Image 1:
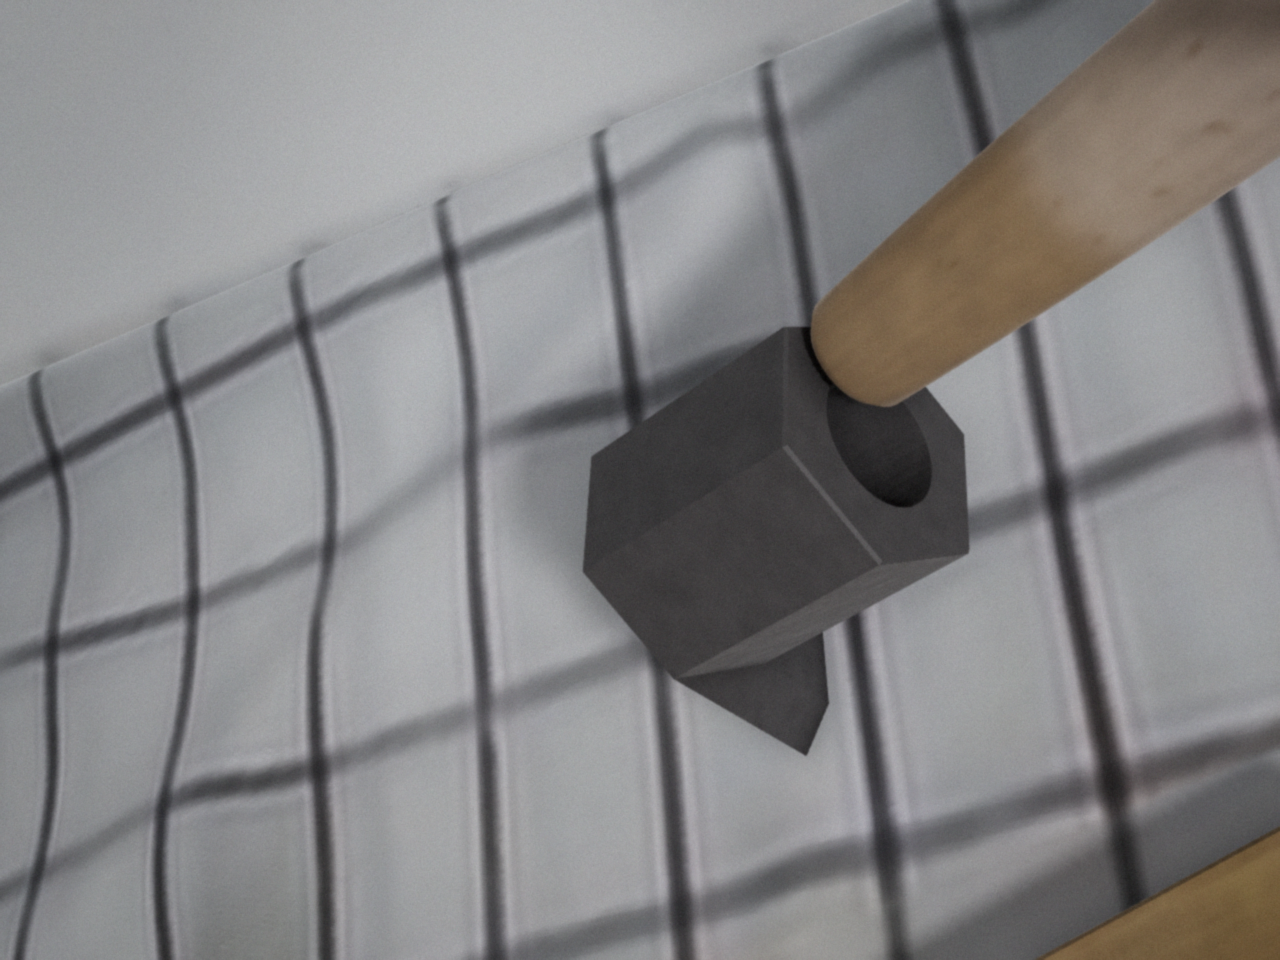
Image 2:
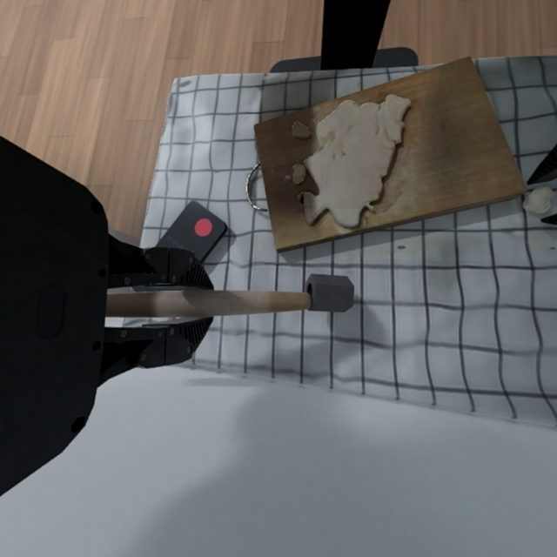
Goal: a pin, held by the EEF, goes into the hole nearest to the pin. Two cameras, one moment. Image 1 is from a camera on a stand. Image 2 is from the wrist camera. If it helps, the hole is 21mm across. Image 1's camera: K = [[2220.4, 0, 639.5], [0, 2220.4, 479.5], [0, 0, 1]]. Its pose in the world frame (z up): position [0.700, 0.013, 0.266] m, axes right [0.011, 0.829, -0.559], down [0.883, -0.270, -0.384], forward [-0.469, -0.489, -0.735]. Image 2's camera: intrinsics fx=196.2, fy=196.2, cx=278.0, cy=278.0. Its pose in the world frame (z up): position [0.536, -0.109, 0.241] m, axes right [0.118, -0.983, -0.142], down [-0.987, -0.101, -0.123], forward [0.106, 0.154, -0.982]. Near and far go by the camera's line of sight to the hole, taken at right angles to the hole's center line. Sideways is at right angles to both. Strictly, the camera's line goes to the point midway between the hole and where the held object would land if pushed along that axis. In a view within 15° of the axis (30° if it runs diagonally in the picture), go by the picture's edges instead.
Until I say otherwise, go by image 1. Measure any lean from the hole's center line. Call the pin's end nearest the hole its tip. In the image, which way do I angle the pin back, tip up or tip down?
Tip up

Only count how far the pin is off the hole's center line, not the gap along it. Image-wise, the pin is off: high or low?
High
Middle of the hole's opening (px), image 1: (879, 439)
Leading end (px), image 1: (845, 362)
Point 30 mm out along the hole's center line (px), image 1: (1042, 341)
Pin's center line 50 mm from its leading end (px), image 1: (1112, 158)
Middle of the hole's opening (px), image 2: (309, 292)
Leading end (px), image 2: (309, 301)
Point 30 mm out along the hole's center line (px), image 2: (282, 290)
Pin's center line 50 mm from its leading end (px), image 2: (263, 301)
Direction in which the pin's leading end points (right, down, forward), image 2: [0.99, 0.00, 0.15]
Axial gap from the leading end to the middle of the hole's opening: 1 mm
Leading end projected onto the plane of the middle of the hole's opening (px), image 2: (310, 301)
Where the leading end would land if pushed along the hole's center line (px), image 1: (838, 366)
